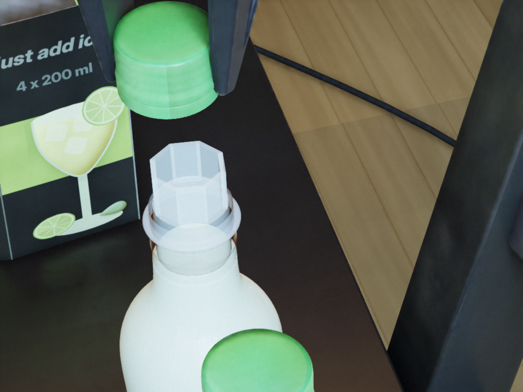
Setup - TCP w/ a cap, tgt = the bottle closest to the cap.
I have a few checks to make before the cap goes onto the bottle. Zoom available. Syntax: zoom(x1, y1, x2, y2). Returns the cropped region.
zoom(40, 0, 310, 270)
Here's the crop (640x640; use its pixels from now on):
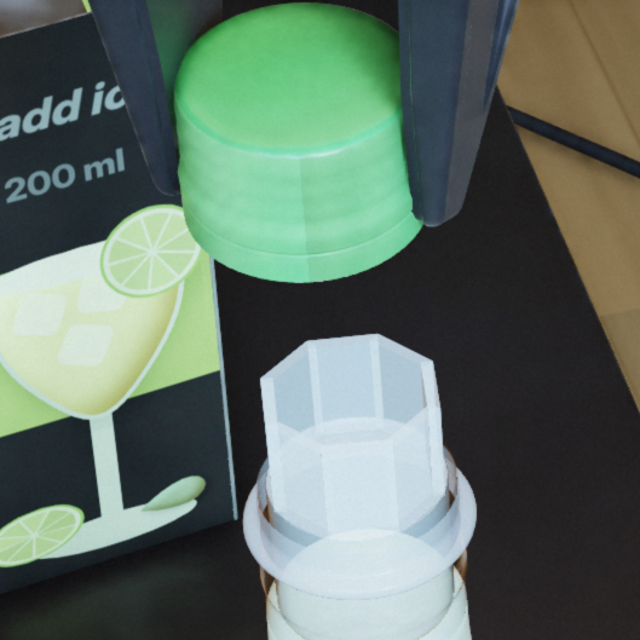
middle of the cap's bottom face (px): (307, 200)
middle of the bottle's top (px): (349, 393)
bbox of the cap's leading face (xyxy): [183, 121, 431, 283]
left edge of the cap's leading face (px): (183, 209)
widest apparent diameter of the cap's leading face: 247 px
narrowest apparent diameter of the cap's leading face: 161 px
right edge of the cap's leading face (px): (430, 190)
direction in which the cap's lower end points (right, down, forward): [0.02, 0.70, 0.71]
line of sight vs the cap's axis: 49°
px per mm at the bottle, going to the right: 9.1
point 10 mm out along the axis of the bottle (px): (343, 323)
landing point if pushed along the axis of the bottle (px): (326, 412)
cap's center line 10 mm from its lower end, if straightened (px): (300, 122)
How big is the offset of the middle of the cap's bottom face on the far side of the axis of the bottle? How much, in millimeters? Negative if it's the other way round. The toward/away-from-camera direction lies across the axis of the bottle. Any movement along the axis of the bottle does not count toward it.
-2.9
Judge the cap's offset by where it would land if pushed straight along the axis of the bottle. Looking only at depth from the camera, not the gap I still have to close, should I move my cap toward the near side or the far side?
Toward the far side.
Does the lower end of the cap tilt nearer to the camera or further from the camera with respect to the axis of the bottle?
further
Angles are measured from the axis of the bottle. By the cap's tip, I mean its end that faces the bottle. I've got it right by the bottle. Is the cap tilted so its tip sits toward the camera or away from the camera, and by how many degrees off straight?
Tip away from the camera, 3°
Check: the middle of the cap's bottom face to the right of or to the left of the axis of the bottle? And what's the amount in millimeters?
2.7 mm left
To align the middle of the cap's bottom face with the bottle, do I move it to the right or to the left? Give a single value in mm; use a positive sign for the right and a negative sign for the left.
+2.7
